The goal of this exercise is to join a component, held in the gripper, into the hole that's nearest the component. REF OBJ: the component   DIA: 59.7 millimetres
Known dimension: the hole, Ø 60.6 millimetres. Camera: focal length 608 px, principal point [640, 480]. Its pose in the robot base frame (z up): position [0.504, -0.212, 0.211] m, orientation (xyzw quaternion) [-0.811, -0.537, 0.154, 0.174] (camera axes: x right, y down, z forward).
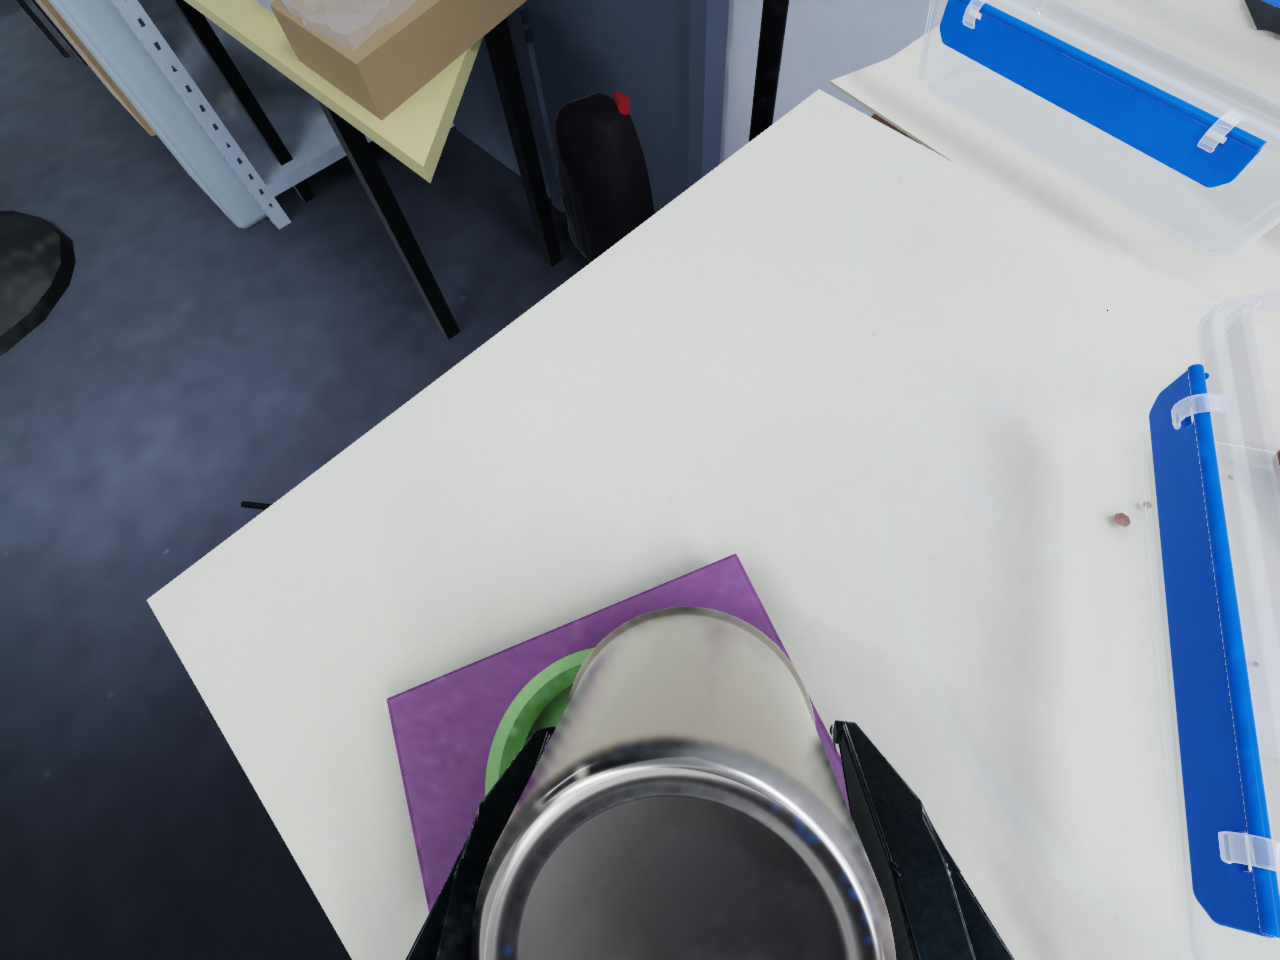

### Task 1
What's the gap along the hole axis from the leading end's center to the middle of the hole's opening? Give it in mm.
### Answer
Can't tell exactly from nearly end-on: about 12 to 31 mm. A look from the side would settle it.

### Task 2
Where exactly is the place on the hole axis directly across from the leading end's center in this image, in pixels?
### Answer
[598, 772]

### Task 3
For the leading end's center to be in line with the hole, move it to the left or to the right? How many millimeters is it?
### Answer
left, 21.2 mm

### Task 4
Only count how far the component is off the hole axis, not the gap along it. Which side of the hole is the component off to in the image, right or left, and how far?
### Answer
Right, 21.2 mm

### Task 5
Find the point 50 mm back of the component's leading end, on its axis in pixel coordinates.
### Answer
[682, 839]

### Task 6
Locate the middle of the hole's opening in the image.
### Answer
[609, 773]

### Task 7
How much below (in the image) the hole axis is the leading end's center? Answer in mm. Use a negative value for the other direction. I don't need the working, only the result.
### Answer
-8.4

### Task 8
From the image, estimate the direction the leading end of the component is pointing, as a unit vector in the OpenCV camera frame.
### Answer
[0.09, 0.08, 0.99]

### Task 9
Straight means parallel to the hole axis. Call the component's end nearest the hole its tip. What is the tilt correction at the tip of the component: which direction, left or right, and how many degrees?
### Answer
Left, 2°

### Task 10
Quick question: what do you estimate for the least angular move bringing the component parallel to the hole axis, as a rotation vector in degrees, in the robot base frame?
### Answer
[-10, -20, 0]

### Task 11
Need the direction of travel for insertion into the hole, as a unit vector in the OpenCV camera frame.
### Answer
[0.06, 0.45, 0.89]

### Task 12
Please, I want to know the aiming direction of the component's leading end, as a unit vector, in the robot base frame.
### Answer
[-0.34, 0.18, -0.93]

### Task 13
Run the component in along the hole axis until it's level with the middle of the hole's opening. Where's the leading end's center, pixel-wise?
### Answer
[687, 739]

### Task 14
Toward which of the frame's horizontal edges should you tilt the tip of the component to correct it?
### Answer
Toward the bottom edge

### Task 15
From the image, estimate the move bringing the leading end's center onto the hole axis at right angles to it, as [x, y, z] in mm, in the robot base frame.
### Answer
[-0.2, -22.8, 0.0]
